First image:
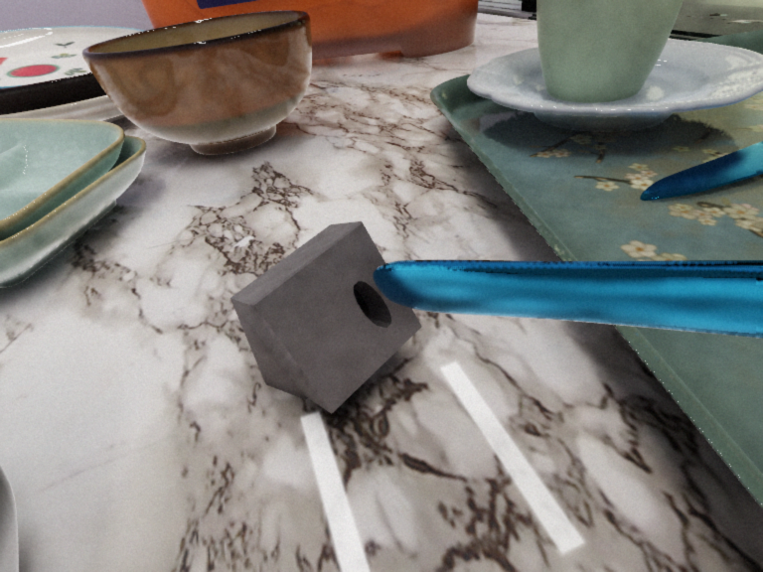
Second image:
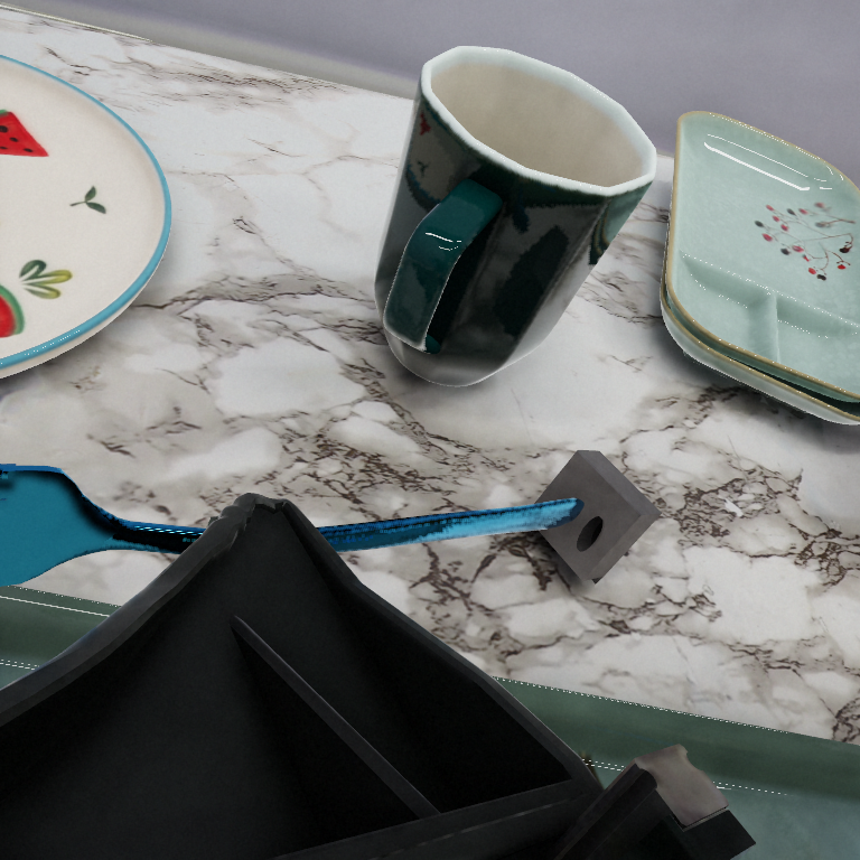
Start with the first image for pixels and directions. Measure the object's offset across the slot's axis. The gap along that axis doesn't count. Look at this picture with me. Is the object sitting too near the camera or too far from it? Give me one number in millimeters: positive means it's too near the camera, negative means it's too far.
+9 mm
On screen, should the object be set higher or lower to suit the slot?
lower
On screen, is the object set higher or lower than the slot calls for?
higher
